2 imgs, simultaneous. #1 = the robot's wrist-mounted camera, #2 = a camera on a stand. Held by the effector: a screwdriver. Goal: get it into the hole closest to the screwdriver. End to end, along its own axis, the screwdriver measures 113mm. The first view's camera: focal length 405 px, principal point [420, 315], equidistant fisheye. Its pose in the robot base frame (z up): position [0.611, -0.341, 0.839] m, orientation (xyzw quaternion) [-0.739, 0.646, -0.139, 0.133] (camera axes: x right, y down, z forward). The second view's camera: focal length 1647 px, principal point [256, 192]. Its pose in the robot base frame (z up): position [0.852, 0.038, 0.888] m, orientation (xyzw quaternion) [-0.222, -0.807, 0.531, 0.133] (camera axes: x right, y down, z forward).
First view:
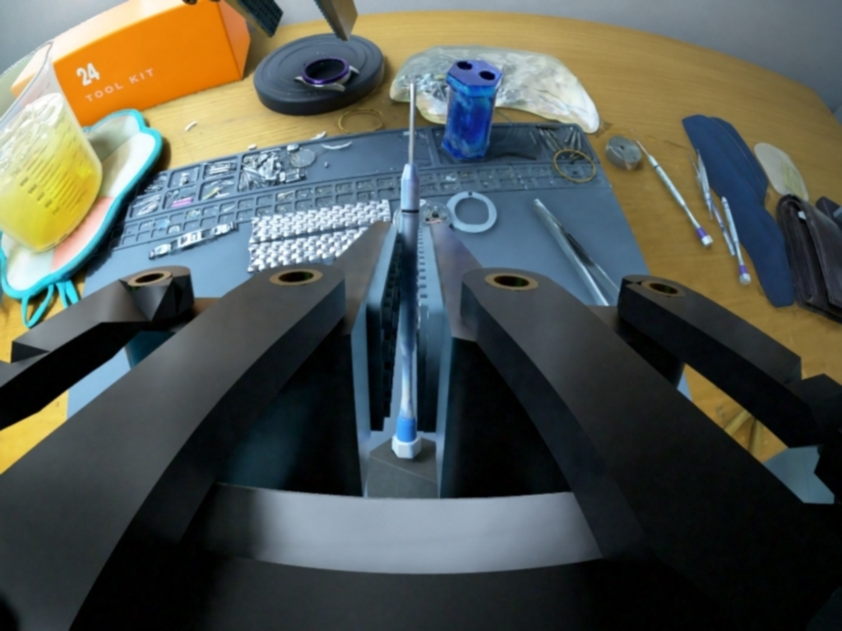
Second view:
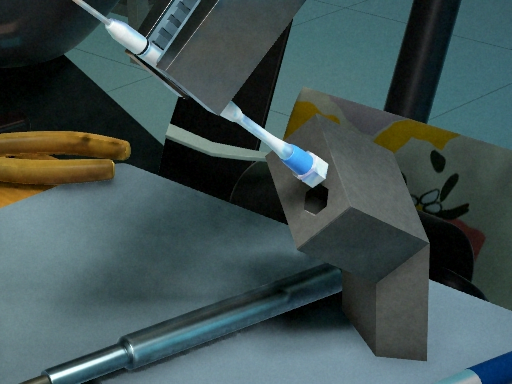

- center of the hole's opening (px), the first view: [405, 451]
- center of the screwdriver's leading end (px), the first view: [406, 450]
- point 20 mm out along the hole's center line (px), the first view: [406, 400]
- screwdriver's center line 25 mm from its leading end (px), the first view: [407, 387]
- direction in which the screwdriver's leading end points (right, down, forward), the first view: [-0.03, 0.94, 0.33]
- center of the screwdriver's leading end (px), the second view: [316, 173]
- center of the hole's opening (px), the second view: [316, 199]
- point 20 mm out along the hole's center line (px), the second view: [270, 178]
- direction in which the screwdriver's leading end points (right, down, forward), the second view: [0.61, 0.42, 0.67]
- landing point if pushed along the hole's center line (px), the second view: [325, 178]
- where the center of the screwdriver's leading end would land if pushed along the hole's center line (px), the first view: [406, 461]
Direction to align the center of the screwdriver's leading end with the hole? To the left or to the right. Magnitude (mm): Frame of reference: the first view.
0.2 mm left
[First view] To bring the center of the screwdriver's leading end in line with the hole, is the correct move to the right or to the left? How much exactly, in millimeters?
0.2 mm left
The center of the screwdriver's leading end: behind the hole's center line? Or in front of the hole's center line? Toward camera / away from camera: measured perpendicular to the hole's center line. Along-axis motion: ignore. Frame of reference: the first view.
in front
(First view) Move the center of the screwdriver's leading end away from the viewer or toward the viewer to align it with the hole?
away
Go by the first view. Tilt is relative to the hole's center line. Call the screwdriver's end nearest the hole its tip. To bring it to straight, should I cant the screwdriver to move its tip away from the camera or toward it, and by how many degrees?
Tip toward the camera, 8°
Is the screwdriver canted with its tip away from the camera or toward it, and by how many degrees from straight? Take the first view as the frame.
Tip away from the camera, 8°
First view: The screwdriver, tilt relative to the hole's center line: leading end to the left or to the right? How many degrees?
0°
